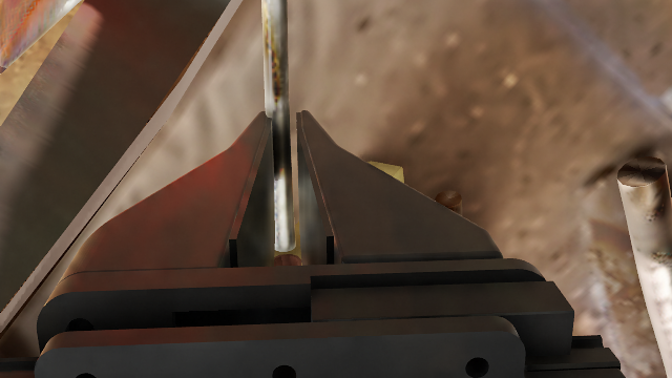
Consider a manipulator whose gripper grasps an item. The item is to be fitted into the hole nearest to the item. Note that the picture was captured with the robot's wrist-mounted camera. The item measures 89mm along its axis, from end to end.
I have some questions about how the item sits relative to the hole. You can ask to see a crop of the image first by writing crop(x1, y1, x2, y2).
crop(210, 130, 380, 300)
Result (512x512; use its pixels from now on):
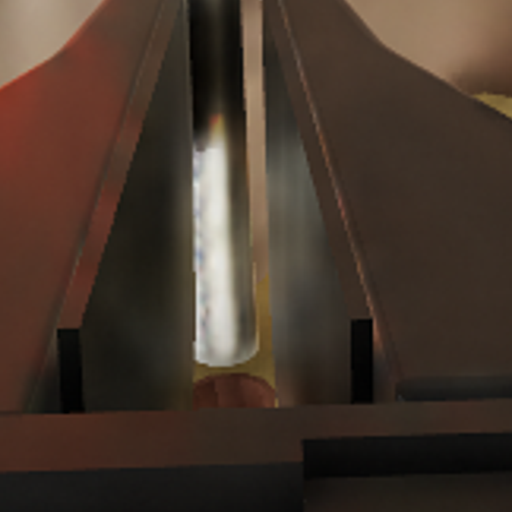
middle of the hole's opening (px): (225, 401)
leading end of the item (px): (222, 346)
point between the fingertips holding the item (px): (231, 25)
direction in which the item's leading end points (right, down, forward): [0.00, 0.87, 0.49]
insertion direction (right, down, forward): [0.13, 0.83, 0.53]
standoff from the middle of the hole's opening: 1.4 mm
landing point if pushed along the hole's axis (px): (225, 361)
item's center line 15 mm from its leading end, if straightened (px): (187, 185)
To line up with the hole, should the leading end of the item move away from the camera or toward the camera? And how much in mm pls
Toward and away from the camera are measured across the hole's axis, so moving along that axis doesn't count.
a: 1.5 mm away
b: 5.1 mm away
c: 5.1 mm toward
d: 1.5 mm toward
c
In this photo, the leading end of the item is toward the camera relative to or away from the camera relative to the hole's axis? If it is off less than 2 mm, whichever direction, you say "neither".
away
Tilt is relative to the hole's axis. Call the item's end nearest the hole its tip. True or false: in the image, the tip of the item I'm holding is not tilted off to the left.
False
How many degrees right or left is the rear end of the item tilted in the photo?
8.2° right.
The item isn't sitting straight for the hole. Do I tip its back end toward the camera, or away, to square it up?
Toward
